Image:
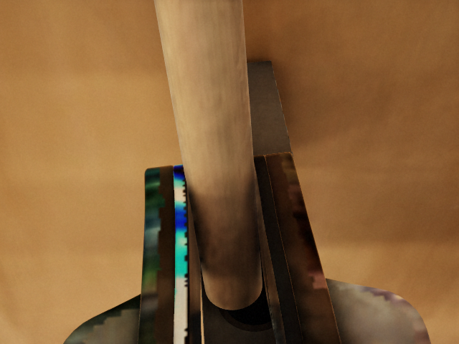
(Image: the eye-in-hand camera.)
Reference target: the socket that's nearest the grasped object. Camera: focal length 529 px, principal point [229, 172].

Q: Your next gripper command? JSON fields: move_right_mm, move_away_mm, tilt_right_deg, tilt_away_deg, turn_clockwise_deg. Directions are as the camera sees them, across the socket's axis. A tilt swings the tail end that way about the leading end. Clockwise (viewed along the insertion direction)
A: {"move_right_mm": 4.0, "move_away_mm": -1.5, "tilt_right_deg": 0, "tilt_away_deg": -9, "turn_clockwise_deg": 0}

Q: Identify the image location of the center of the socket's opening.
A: [254, 295]

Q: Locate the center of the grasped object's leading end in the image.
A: [233, 288]

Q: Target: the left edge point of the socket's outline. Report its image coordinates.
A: [222, 298]

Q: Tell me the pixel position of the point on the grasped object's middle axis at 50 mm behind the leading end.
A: [206, 64]

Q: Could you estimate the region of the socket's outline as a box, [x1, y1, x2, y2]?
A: [222, 267, 286, 325]

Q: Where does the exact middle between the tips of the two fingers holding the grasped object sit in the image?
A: [222, 195]

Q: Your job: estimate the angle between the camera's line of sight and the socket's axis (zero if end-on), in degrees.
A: 29°

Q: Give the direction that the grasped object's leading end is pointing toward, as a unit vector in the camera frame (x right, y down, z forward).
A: [0.08, 0.78, 0.62]

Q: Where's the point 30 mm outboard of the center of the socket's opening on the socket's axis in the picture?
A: [247, 201]

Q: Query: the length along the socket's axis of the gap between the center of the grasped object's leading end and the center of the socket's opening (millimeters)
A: 0.9 mm

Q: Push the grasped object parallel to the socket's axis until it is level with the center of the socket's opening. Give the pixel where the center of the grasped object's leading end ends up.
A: [234, 290]
